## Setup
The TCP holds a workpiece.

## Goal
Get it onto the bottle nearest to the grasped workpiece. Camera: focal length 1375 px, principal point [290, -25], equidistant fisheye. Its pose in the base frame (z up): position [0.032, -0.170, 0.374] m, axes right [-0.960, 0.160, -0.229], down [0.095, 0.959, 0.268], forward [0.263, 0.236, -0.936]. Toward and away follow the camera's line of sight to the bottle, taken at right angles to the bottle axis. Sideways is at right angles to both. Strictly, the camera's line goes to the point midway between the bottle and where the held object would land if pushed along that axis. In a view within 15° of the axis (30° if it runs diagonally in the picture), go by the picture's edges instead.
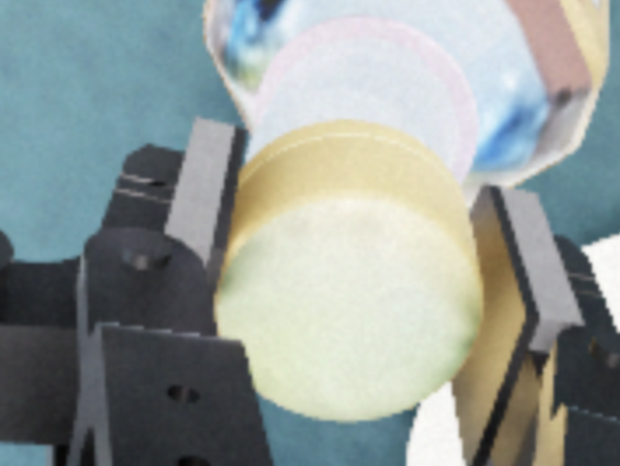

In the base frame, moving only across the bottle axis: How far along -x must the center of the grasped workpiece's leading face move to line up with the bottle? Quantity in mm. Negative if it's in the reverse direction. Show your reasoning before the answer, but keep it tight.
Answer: Move right ≈ -3.5 mm, along [-0.86, 0.51, 0.00]
Move to the far side ≈ -0.3 mm, along [0.51, 0.86, 0.00]
x: -3.5 × -0.86 + -0.3 × 0.51 = 2.9 mm
Answer: -2.9

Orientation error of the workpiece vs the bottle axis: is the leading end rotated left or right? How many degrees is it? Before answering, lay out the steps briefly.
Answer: Leading end at [344, 232]
20 mm back along its center line: [348, 310]
If it were straight, that would be at [311, 307]
The difference has a component of 34.6 px right
At about 8.6 px/mm, that's 34.6 / 8.6 = 4.0 mm
Its rear end leans asin(4.0 / 20) = 12° that way, so its leading end points left
Answer: 12 degrees left

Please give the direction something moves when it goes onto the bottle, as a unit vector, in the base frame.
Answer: [0.00, 0.00, -1.00]

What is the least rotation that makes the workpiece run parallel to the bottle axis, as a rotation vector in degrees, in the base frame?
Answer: [3, 12, 0]

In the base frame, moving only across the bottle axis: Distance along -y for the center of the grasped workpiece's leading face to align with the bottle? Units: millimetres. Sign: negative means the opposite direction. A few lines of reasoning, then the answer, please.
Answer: Move right ≈ -3.5 mm, along [-0.86, 0.51, 0.00]
Move to the far side ≈ -0.3 mm, along [0.51, 0.86, 0.00]
y: -3.5 × 0.51 + -0.3 × 0.86 = -2.0 mm
Answer: 2.0

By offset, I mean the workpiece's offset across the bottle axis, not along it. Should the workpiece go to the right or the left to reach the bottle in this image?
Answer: The left

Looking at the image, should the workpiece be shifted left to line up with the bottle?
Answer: Yes
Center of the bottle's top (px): [340, 180]
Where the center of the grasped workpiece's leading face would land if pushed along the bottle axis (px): [362, 192]
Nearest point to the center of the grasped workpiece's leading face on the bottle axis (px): [321, 218]
